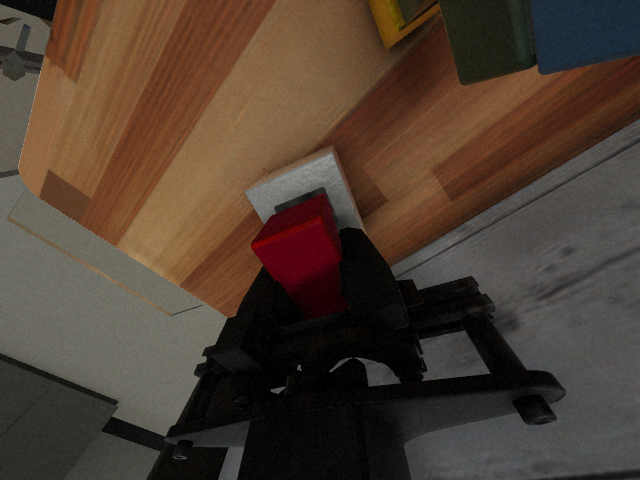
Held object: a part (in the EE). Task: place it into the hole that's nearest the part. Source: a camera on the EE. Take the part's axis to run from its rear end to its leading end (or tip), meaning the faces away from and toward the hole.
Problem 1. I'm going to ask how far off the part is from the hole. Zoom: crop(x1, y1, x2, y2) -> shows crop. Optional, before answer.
crop(260, 160, 440, 340)
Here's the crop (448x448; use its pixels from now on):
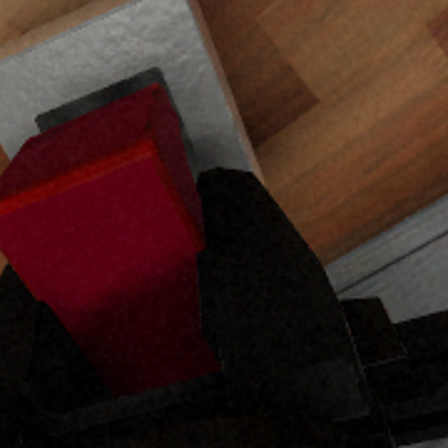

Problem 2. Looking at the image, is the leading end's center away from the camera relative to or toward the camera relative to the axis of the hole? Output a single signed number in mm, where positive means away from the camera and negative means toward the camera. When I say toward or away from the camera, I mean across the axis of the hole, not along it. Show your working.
Leading end at (154, 226), hole at (148, 203)
Gap along the axis ≈ 14.1 mm
Pushed straight in, it lands at (157, 194)
Its miss has a component of 9.3 px toward the camera
Scale that way ≈ 3.56 px/mm
Offset = 9.3 / 3.56 = 2.6 mm
=> -2.6

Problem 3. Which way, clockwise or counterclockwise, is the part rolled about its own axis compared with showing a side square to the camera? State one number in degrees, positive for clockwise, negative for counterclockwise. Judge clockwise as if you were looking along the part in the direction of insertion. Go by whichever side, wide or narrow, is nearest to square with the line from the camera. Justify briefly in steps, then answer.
Across its leading end, its midline runs from (94, 248) to (218, 203)
Square to the camera, that would run from (86, 220) to (222, 233)
So it's rolled about 29° counterclockwise
=> -29

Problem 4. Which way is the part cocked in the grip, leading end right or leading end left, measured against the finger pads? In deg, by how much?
0°
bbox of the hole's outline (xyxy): [32, 64, 249, 308]
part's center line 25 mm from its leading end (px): (147, 304)
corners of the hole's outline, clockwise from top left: (32, 117), (158, 64), (249, 277), (141, 308)
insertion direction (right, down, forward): [0.07, -0.50, 0.86]
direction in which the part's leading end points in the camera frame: [0.06, -0.50, 0.86]
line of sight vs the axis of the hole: 31°
